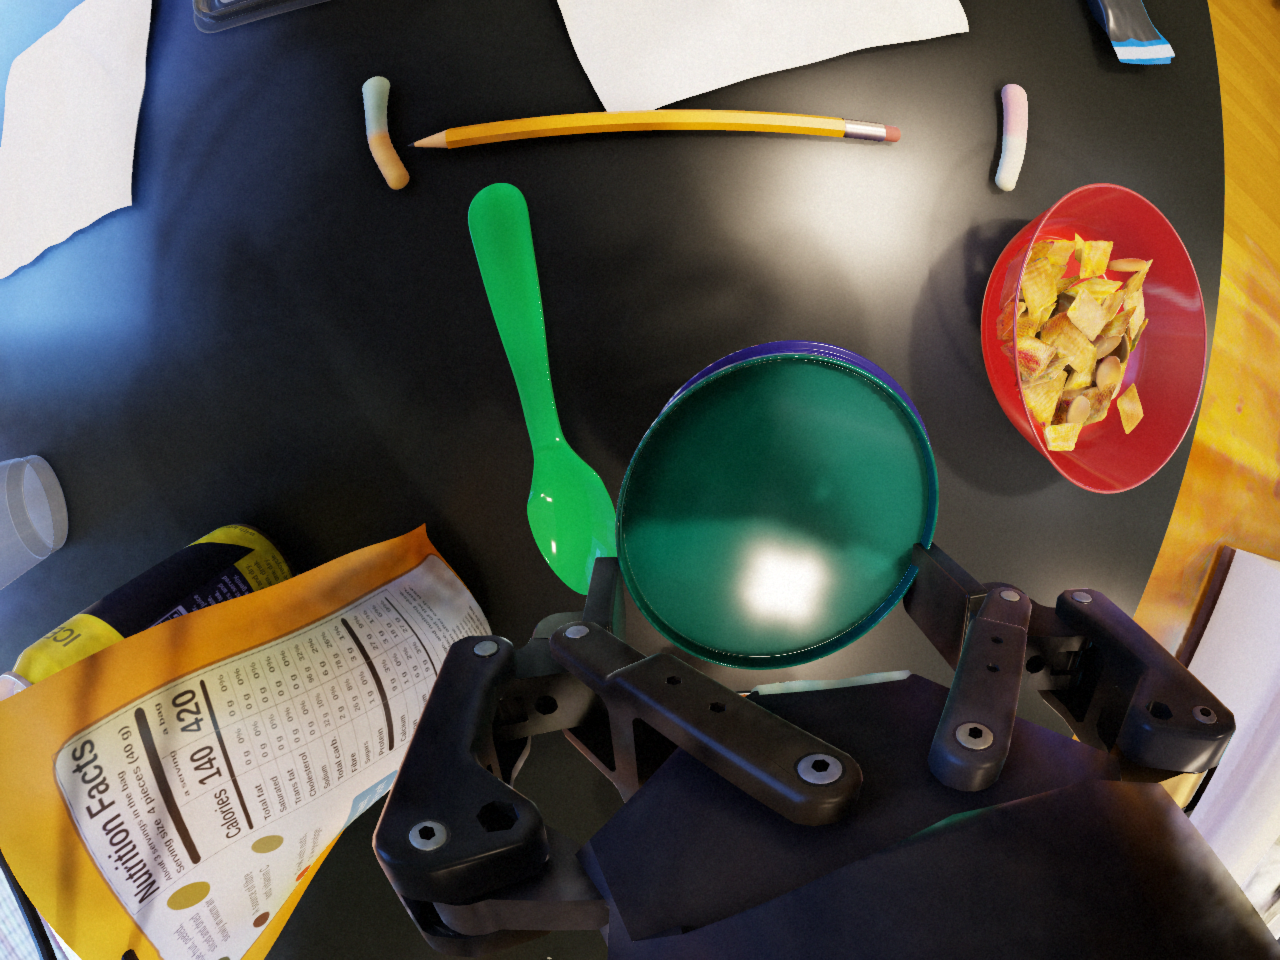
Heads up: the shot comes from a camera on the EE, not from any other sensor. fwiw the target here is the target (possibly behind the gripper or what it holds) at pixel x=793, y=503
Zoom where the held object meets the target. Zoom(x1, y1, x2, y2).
zoom(490, 170, 1090, 770)
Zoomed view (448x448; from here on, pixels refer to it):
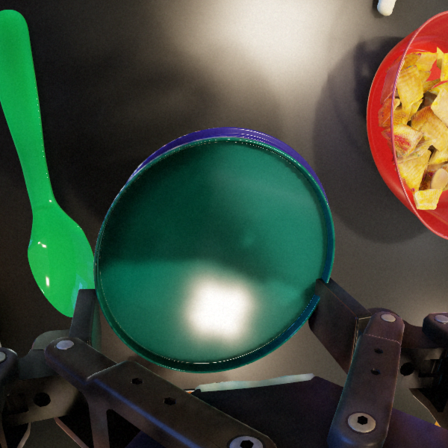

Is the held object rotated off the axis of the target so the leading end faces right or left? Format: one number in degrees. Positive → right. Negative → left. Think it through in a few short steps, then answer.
Leading end at [218, 260]
10 mm back along its center line: [224, 270]
If it were straight, that would be at [224, 269]
The difference has a component of 0.4 px left
At about 2.81 px/mm, that's 0.4 / 2.81 = 0.1 mm
Its tail end leans asin(0.1 / 10) = 1° that way, so its leading end points right
Final answer: 1

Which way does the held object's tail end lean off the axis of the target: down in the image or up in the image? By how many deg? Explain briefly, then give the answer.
Leading end at [218, 260]
10 mm back along its center line: [224, 270]
If it were straight, that would be at [224, 269]
The difference has a component of 0.5 px down in the image
At about 2.77 px/mm, that's 0.5 / 2.77 = 0.2 mm
Its tail end leans asin(0.2 / 10) = 1° that way, so its leading end points up in the image
Final answer: down, 1°

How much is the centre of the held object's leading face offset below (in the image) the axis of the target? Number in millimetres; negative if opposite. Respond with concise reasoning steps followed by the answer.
Leading end at [218, 260], target at [226, 249]
Gap along the axis ≈ 3.8 mm
Pushed straight on, it lands at [215, 256]
Its miss has a component of 7.3 px down in the image
Scale that way ≈ 2.58 px/mm
Offset = 7.3 / 2.58 = 2.8 mm
Final answer: 2.8
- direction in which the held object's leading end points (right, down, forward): [0.01, -0.28, 0.96]
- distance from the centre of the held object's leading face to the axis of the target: 4.9 mm
